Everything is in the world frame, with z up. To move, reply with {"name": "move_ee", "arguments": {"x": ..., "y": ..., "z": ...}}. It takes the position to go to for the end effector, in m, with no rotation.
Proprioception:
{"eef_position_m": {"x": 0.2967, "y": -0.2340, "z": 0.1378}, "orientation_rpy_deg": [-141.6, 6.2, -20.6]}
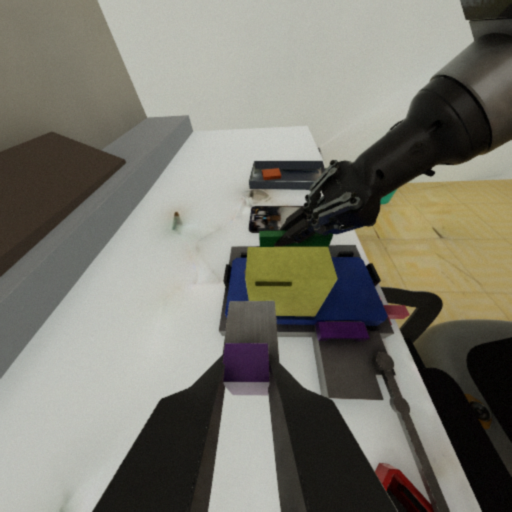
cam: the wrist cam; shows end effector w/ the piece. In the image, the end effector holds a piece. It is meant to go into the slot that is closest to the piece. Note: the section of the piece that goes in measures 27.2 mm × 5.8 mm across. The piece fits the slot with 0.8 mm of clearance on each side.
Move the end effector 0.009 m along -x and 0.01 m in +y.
{"name": "move_ee", "arguments": {"x": 0.2877, "y": -0.2240, "z": 0.1378}}

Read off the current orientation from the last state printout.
[-141.6, 6.2, -20.6]
